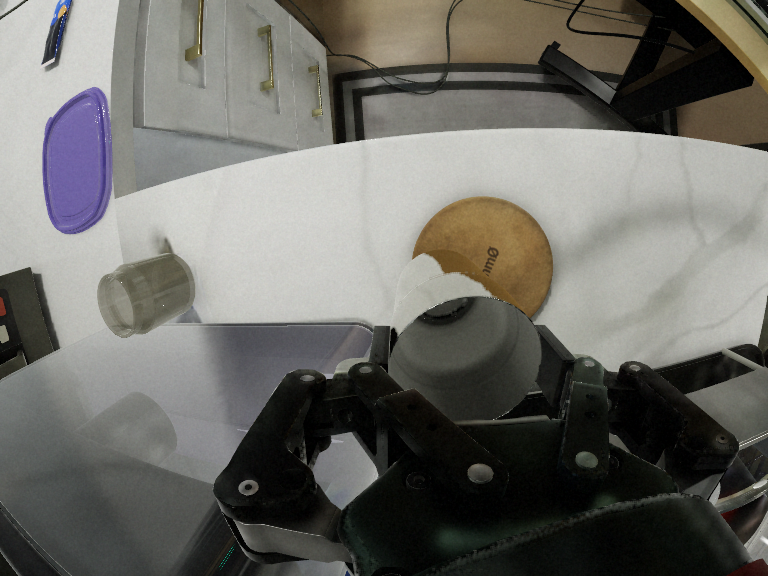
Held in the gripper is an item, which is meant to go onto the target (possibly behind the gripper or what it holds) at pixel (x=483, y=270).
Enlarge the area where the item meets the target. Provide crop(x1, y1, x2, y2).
crop(230, 60, 600, 430)
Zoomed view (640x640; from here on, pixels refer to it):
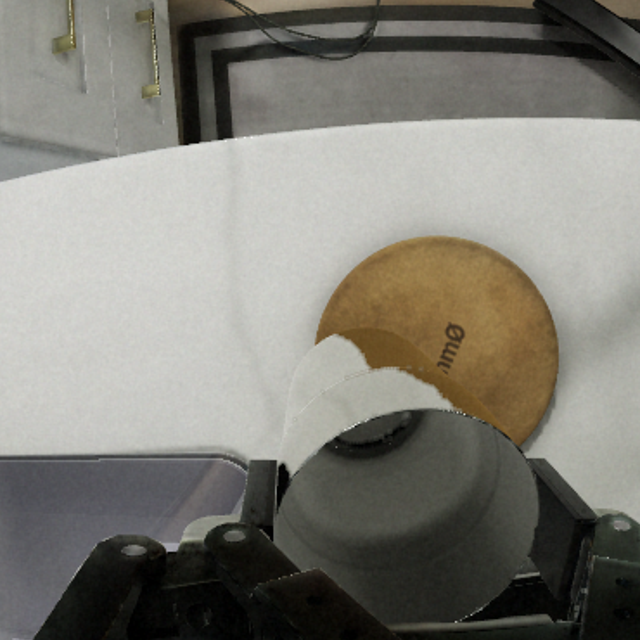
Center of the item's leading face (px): (360, 392)
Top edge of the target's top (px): (444, 236)
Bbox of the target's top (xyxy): [314, 236, 559, 480]
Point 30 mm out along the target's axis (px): (444, 381)
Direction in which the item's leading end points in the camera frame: [0.01, -0.36, 0.93]
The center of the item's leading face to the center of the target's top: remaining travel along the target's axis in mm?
Hard to tell when looking along the axis: about 0 to 24 mm. A look from the side would help.
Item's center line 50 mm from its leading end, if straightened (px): (352, 434)
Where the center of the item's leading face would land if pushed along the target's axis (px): (362, 386)
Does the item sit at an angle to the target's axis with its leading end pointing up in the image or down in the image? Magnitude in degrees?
Up, 6°
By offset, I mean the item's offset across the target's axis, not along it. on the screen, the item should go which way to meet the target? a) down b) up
b
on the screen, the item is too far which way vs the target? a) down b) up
a
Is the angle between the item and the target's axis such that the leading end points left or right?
Left
